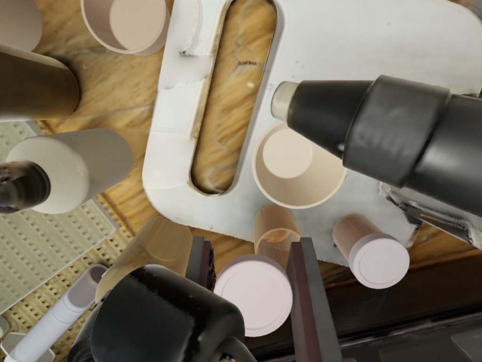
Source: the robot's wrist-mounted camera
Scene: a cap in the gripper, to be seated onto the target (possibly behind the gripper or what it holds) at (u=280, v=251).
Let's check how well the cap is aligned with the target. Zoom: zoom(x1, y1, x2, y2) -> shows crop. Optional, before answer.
zoom(120, 130, 340, 350)
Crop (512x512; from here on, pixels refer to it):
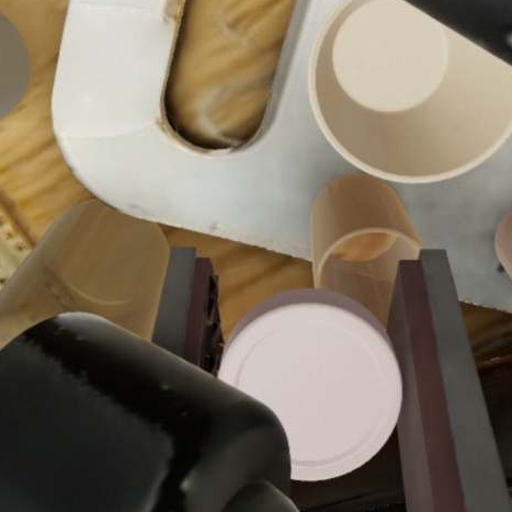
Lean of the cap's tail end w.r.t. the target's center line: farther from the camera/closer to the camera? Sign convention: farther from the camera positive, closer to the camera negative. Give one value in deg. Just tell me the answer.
-10
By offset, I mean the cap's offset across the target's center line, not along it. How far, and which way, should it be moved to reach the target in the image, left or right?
12 mm right
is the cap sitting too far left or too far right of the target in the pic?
too far left
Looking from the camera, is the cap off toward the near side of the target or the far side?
Near side
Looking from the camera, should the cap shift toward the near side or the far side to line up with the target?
Far side
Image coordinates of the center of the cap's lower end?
(308, 373)
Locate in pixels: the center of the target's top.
(374, 282)
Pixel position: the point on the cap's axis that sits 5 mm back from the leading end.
(308, 391)
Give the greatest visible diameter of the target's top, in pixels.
120
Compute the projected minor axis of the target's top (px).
107
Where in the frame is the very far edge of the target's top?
(382, 335)
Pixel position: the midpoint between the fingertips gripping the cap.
(306, 293)
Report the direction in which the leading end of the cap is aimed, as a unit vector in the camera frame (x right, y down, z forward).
[0.02, -0.08, 1.00]
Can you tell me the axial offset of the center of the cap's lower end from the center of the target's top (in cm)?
3.0
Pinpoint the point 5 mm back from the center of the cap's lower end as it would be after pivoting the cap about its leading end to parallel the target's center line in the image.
(310, 397)
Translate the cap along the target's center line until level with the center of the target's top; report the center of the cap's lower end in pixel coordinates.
(300, 268)
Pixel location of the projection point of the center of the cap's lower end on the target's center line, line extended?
(405, 391)
